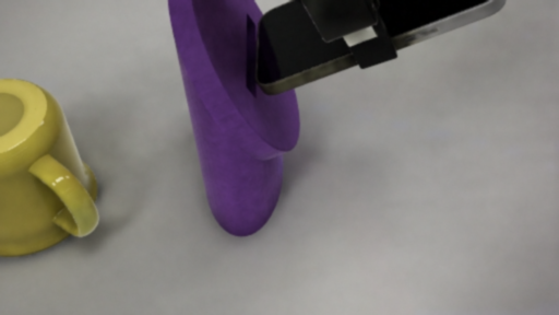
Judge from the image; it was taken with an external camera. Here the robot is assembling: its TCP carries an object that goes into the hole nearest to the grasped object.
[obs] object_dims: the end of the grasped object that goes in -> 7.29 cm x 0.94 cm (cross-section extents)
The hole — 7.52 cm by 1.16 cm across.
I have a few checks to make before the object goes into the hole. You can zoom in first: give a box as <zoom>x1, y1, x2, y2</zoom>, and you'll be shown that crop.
<zoom>140, 0, 390, 250</zoom>
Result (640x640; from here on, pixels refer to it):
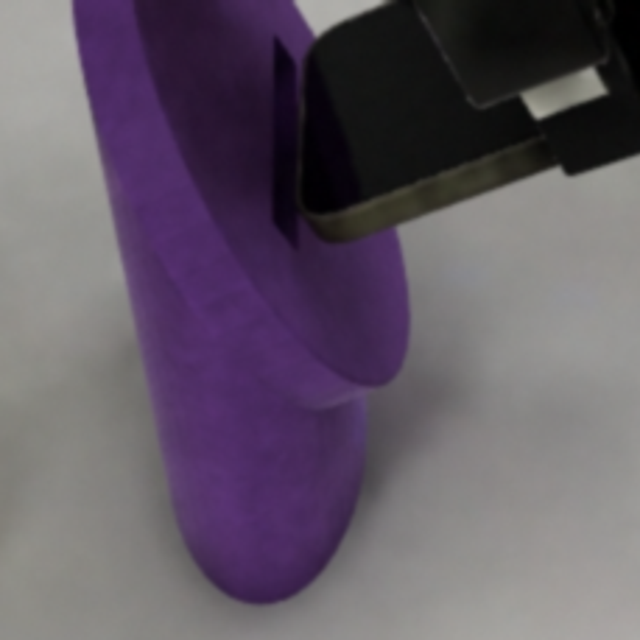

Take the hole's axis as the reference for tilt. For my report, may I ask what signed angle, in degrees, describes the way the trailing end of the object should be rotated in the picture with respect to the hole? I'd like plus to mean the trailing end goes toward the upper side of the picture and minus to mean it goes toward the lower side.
+4°

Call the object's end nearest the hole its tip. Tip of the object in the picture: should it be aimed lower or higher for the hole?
lower

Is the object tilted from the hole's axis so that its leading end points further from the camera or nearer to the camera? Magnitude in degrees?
further, 1 degree
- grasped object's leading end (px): (305, 142)
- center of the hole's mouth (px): (285, 137)
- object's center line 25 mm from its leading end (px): (397, 106)
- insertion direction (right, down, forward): [-0.87, 0.35, 0.34]
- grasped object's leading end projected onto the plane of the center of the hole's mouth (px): (286, 151)
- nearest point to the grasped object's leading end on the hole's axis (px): (304, 128)
